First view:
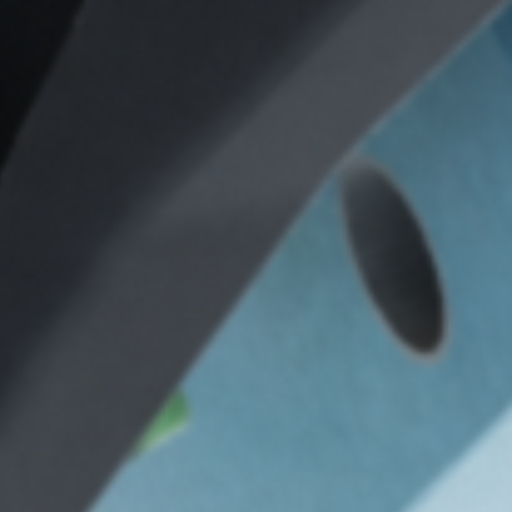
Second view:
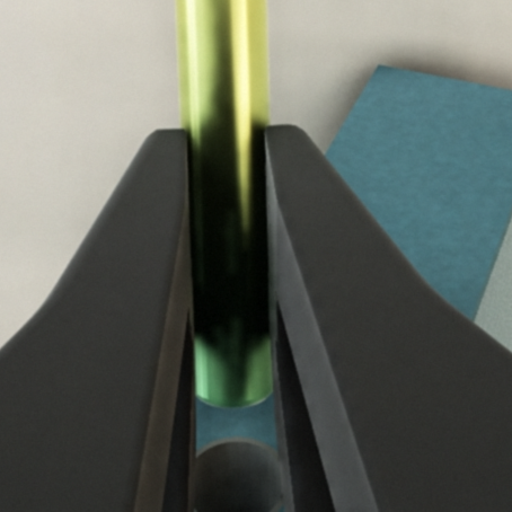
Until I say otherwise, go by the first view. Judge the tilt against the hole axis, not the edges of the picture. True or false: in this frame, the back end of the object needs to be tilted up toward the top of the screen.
True
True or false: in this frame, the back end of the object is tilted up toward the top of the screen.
False
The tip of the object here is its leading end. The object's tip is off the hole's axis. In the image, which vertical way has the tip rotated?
Up
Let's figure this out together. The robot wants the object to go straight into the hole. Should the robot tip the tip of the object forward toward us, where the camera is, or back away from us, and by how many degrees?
Back away from us, 13.9 degrees.
